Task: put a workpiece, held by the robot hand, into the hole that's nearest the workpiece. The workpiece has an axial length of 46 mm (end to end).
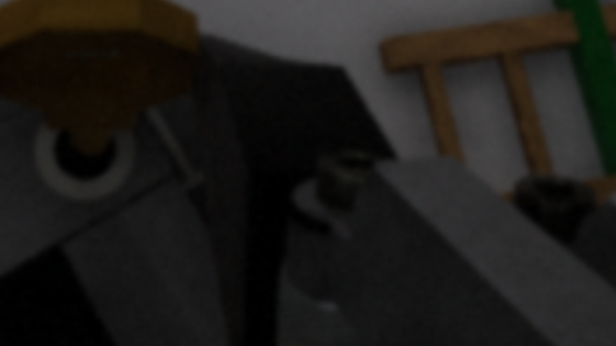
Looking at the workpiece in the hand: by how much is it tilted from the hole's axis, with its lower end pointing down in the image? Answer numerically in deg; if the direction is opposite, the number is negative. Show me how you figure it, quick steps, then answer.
Lower end at [90, 144]
30 mm back along its center line: [90, 62]
If it were straight, that would be at [85, 100]
The difference has a component of 39.3 px up in the image
At about 7.84 px/mm, that's 39.3 / 7.84 = 5.0 mm
Its back end leans asin(5.0 / 30) = 10° that way, so its lower end points down in the image
=> 10
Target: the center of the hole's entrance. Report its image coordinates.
[85, 149]
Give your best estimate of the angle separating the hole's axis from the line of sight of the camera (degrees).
10 deg
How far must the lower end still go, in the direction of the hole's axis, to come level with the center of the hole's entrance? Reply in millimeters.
Unclear when looking along the axis: about 0 to 15 mm. A look from the side would help.
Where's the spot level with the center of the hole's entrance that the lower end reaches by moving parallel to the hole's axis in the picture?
[90, 146]
